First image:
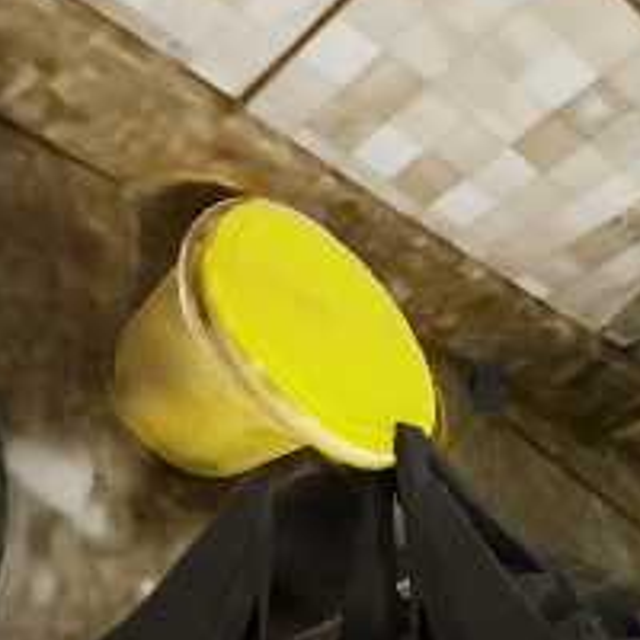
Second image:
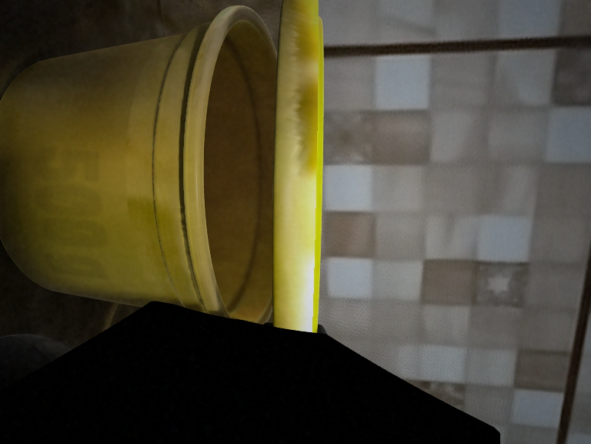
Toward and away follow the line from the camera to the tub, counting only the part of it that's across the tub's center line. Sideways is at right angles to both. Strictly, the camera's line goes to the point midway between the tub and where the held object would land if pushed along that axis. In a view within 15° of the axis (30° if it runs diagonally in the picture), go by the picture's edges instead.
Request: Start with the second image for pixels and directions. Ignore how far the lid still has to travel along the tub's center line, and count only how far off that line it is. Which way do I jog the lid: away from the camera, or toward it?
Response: away
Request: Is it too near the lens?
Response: Yes
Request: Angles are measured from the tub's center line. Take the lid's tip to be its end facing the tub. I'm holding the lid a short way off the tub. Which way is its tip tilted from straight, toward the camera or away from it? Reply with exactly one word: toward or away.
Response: toward
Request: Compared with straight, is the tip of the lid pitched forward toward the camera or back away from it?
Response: The tip is pitched forward toward the camera.
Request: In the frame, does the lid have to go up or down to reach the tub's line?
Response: It has to go up in the frame.
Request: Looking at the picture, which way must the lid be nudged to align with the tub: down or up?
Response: Up
